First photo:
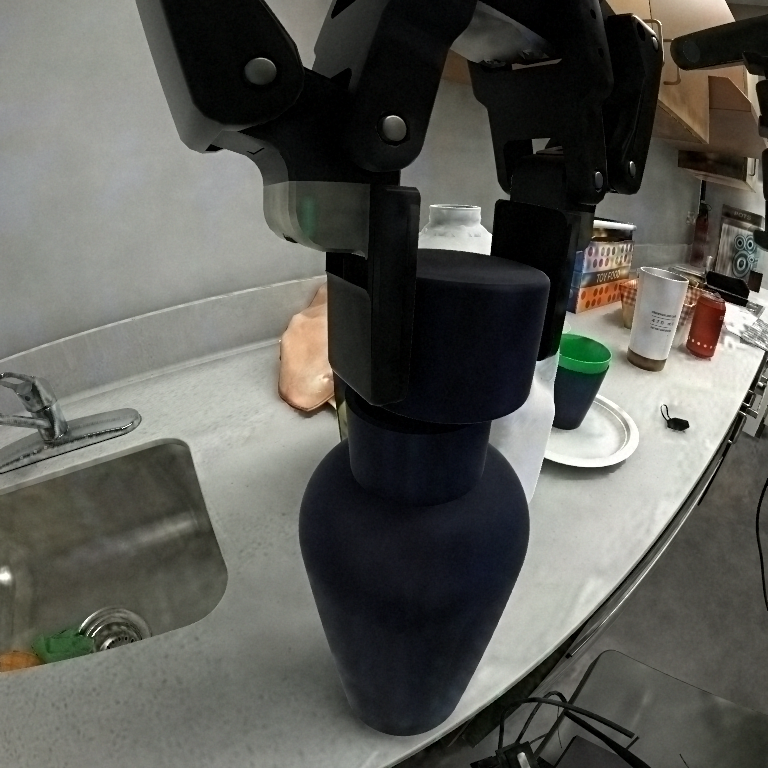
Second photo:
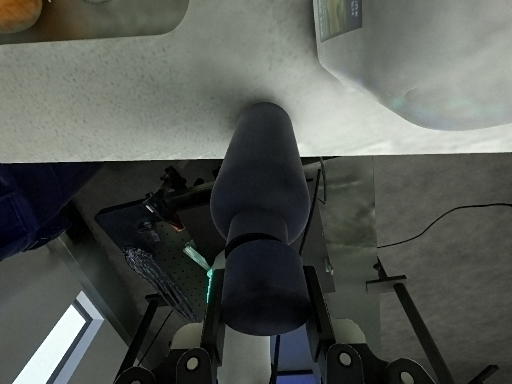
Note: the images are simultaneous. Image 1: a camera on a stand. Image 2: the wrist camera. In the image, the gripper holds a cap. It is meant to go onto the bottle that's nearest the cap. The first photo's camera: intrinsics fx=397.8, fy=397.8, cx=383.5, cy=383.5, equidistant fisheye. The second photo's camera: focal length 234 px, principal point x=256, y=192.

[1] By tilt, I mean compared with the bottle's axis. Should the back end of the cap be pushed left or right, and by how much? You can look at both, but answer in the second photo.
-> Left, 3°

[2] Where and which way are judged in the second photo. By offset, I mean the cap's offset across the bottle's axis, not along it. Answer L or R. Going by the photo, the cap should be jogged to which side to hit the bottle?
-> L

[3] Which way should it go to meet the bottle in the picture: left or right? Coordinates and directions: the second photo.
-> Left

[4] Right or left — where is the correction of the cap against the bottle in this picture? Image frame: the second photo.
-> Left

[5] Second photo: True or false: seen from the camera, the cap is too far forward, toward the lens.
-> False

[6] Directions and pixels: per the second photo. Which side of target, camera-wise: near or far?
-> Far.
